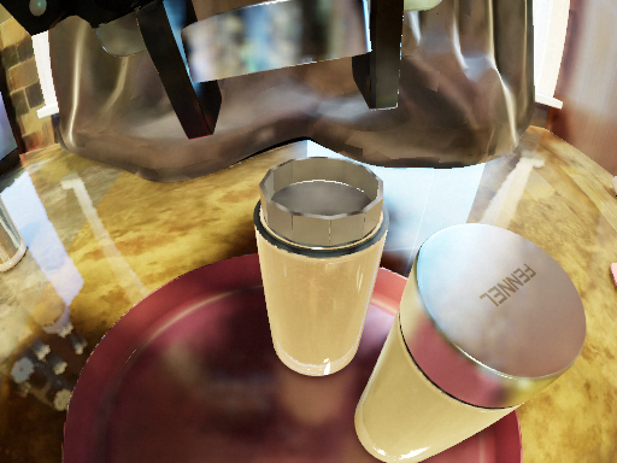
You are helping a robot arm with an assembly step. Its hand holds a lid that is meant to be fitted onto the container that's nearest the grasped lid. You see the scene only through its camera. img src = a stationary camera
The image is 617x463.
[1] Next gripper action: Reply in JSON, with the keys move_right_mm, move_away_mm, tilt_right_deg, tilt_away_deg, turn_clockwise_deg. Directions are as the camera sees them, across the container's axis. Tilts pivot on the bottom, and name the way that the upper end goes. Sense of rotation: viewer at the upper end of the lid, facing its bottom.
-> {"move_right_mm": 11.1, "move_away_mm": 2.7, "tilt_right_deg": 8, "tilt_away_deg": -1, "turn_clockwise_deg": 0}
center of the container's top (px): [322, 181]
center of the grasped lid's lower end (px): [280, 59]
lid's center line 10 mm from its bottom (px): [274, 20]
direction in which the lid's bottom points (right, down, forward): [0.14, 0.78, 0.61]
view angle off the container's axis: 61 degrees

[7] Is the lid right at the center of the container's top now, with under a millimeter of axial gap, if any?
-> no
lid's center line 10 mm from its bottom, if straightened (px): [280, 20]
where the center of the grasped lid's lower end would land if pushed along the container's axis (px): [285, 186]
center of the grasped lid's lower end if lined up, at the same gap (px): [326, 58]
